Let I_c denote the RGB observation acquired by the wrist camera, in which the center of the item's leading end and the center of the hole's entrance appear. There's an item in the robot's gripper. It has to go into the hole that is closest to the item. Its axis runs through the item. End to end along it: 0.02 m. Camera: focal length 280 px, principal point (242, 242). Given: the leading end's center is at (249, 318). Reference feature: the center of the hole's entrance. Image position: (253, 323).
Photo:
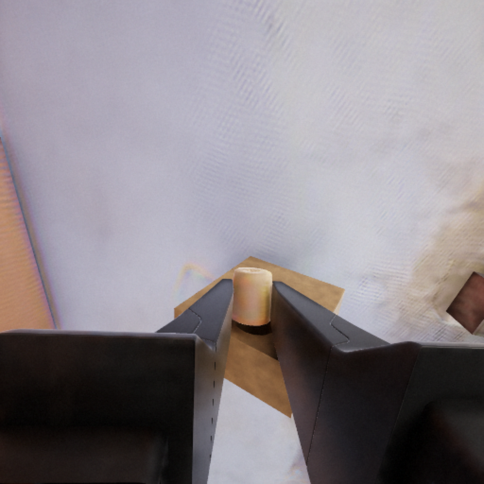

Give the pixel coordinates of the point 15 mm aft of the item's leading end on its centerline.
(252, 282)

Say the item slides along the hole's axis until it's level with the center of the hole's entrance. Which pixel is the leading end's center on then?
(248, 327)

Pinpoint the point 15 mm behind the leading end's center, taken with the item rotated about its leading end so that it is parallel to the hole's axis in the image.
(253, 286)

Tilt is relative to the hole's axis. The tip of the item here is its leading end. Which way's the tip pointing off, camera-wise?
Toward the camera.

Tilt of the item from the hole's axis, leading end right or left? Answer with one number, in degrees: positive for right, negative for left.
3

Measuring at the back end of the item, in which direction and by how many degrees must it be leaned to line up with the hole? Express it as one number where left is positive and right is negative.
-3°

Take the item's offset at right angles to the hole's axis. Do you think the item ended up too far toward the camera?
Yes

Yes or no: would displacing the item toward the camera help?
No
